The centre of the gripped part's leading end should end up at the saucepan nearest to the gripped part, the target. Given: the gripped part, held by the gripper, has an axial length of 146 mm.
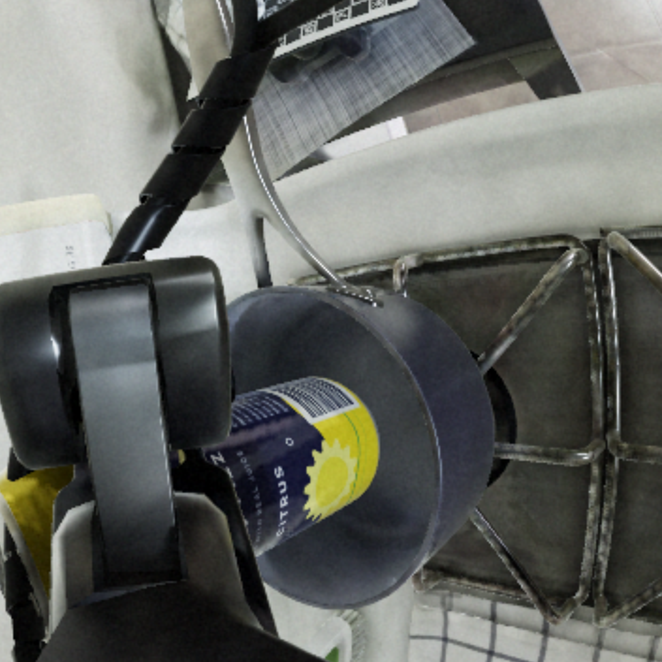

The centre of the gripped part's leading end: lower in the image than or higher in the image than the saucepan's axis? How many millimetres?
higher, 0.4 mm

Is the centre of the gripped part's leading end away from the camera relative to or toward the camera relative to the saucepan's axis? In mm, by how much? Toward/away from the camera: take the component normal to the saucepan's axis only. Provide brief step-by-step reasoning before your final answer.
Leading end at (333, 437), saucepan at (286, 458)
Gap along the axis ≈ 1.4 mm
Pushed straight in, it lands at (335, 436)
Its miss has a component of 53.7 px toward the camera
Scale that way ≈ 1.57 px/mm
Offset = 53.7 / 1.57 = 34.2 mm
=> toward, 34.2 mm
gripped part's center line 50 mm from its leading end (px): (253, 470)
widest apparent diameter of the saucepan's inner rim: 322 px
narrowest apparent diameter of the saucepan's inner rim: 233 px
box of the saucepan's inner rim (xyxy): [185, 292, 434, 604]
